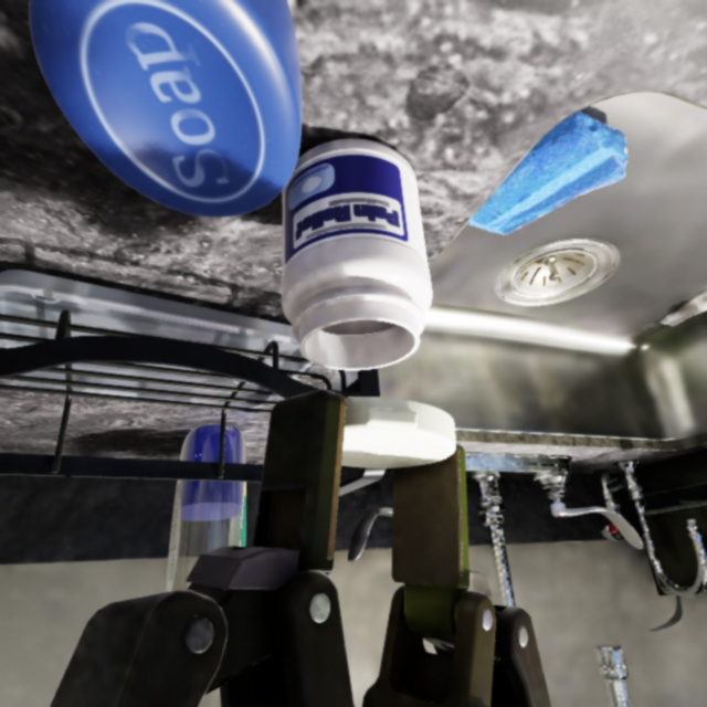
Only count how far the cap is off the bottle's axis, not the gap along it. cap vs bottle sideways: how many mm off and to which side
1.9 mm, right

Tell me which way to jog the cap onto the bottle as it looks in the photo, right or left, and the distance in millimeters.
Left, 1.9 millimeters

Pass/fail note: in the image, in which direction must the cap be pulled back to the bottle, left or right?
Left

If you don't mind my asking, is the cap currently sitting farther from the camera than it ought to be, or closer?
closer

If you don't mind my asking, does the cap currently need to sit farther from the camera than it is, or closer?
farther

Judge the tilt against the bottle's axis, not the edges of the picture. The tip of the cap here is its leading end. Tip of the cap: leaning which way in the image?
Right

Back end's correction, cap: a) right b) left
a
